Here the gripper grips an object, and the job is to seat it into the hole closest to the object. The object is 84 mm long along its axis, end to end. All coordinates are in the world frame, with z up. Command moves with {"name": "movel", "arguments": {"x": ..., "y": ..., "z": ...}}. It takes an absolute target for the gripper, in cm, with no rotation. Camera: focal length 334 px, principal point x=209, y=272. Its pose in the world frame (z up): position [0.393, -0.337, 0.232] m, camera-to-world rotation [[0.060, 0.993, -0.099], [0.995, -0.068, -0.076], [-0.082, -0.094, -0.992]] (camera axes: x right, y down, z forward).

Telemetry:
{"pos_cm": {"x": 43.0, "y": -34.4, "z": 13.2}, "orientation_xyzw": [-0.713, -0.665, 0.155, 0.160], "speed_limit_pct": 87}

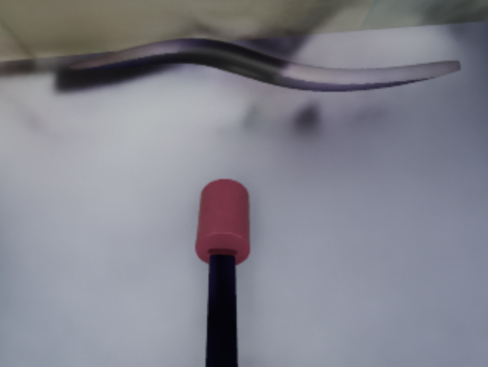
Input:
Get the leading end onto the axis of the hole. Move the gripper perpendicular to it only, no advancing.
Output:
{"name": "movel", "arguments": {"x": 43.1, "y": -34.4, "z": 13.0}}
